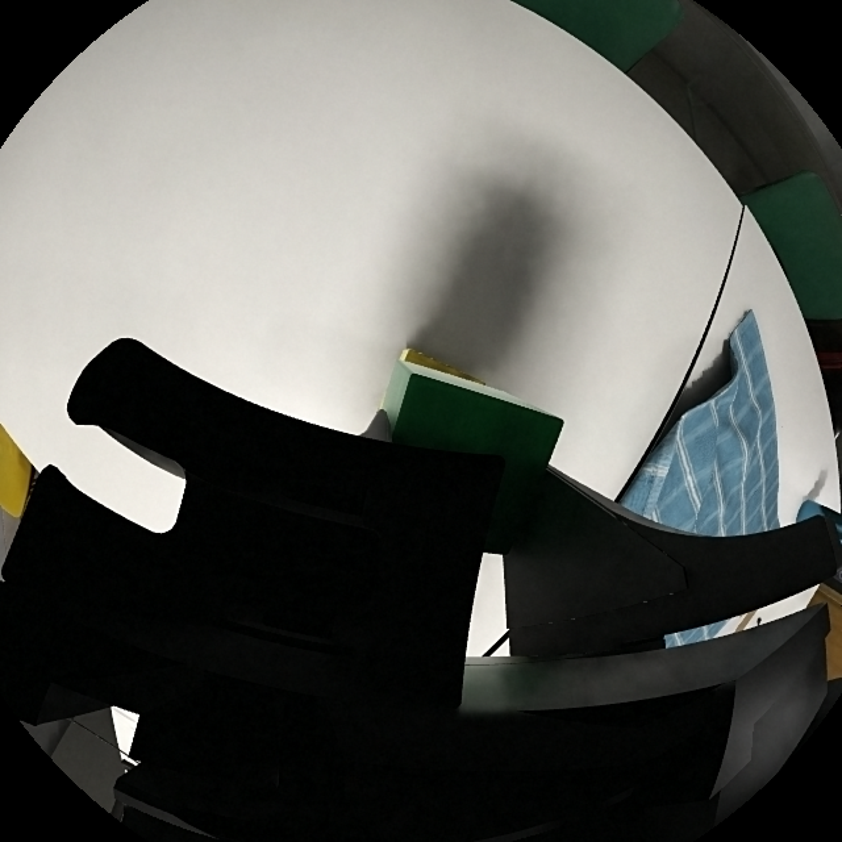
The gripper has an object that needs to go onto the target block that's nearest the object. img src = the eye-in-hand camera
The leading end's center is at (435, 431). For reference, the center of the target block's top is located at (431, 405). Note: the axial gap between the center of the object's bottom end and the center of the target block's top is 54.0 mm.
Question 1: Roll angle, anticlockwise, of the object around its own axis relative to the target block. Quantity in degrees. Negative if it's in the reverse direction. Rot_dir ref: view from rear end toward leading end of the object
7
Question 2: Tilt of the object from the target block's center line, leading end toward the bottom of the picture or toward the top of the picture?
Up
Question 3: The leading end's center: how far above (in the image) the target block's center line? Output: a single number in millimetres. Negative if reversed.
-2.6
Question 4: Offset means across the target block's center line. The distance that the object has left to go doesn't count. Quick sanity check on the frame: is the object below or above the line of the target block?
Below
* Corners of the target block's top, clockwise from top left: (409, 347), (487, 383), (452, 459), (374, 428)
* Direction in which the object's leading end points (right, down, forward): [-0.15, -0.25, 0.96]
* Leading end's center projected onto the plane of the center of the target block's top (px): (421, 410)
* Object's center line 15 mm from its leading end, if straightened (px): (441, 440)
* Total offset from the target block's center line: 6.8 mm
